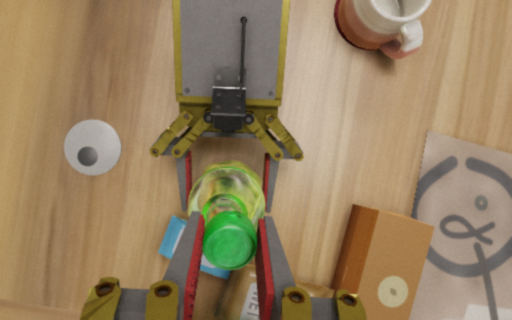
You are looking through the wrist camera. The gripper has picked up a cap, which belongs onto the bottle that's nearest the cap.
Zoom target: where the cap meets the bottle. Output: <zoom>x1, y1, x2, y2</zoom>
<zoom>170, 170, 270, 270</zoom>
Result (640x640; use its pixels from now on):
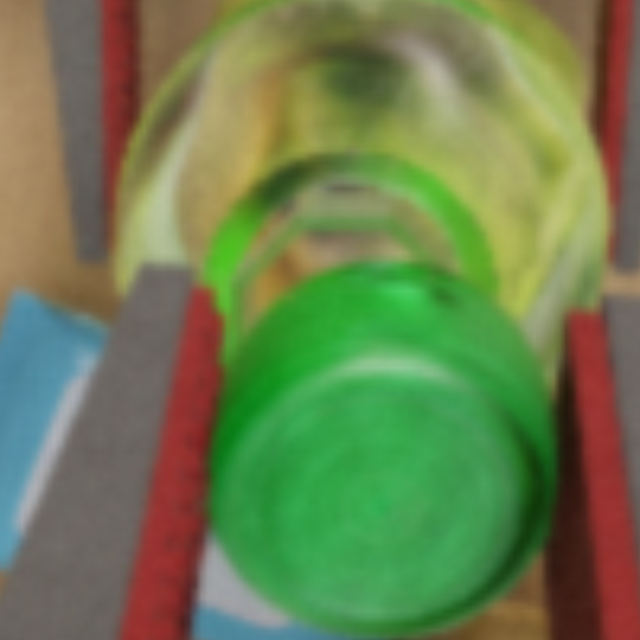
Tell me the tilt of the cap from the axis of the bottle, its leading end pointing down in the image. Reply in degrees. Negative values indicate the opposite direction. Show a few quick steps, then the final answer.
Leading end at (385, 395)
10 mm back along its center line: (383, 458)
If it were straight, that would be at (382, 424)
The difference has a component of 35.6 px down in the image
At about 11.59 px/mm, that's 35.6 / 11.59 = 3.1 mm
Its tail end leans asin(3.1 / 10) = 18° that way, so its leading end points up in the image
Answer: -18
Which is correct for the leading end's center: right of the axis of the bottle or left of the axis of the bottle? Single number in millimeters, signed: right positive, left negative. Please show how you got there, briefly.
Leading end at (385, 395), bottle at (344, 325)
Gap along the axis ≈ 26.1 mm
Pushed straight on, it lands at (391, 332)
Its miss has a component of 46.8 px right
Scale that way ≈ 9.79 px/mm
Offset = 46.8 / 9.79 = 4.8 mm
Answer: 4.8
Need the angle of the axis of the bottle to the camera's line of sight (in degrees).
12°
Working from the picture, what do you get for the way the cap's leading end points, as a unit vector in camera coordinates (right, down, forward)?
[-0.06, -0.34, 0.94]
